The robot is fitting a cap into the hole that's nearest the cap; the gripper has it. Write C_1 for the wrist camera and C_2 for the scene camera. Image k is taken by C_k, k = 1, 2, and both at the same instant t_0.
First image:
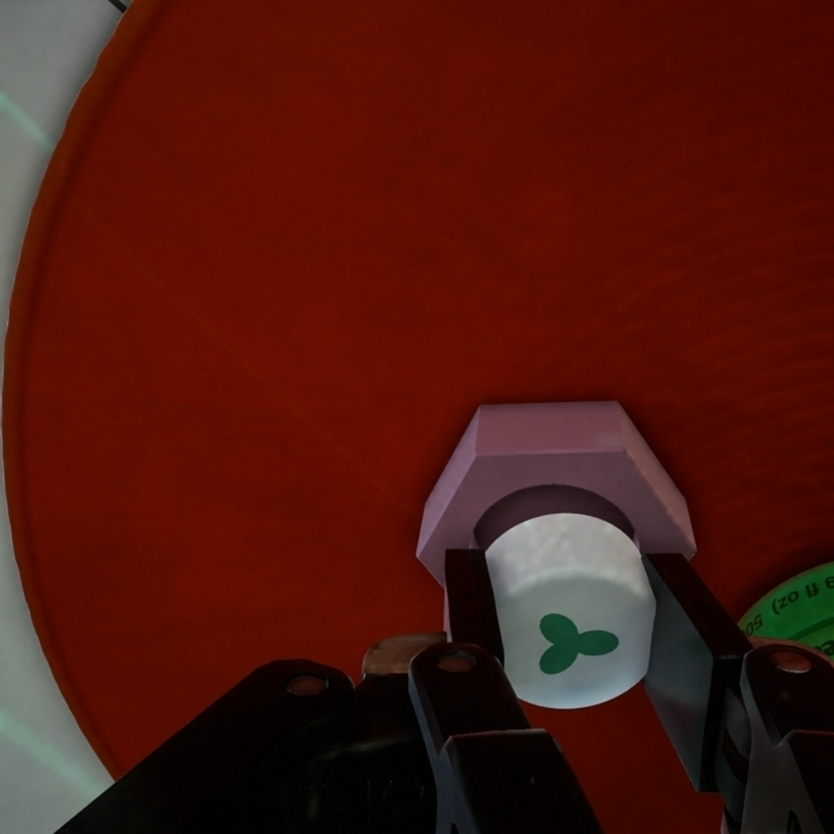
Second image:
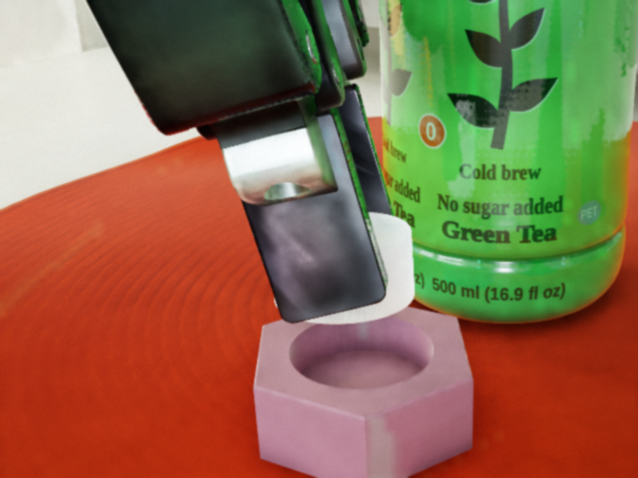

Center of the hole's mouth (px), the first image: [553, 555]
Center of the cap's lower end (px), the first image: [558, 582]
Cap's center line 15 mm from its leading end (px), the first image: [571, 638]
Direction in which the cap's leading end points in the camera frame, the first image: [-0.01, -0.47, 0.88]
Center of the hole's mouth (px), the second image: [360, 349]
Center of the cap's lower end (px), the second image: [344, 299]
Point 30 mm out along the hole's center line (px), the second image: [355, 224]
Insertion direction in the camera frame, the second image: [0.06, 0.92, 0.40]
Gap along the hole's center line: 12.0 mm
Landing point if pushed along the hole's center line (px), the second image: [347, 347]
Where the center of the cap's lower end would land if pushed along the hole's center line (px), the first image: [557, 541]
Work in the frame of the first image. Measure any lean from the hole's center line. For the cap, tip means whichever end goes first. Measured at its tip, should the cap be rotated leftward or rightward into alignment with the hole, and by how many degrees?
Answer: Rightward, 7°
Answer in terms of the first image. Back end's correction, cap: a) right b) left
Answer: b
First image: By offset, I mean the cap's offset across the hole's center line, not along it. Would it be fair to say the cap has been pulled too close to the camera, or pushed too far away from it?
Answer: pulled
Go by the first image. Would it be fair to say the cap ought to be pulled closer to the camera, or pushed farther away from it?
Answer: pushed
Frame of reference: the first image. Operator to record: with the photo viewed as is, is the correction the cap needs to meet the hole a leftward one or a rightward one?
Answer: Leftward
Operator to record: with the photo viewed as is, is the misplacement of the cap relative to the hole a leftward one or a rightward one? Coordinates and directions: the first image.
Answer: Rightward
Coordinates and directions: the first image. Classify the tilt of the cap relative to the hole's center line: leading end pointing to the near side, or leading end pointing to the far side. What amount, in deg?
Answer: Far side, 1 degree
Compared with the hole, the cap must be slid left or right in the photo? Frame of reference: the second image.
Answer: Right
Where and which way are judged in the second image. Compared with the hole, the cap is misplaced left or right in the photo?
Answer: Left
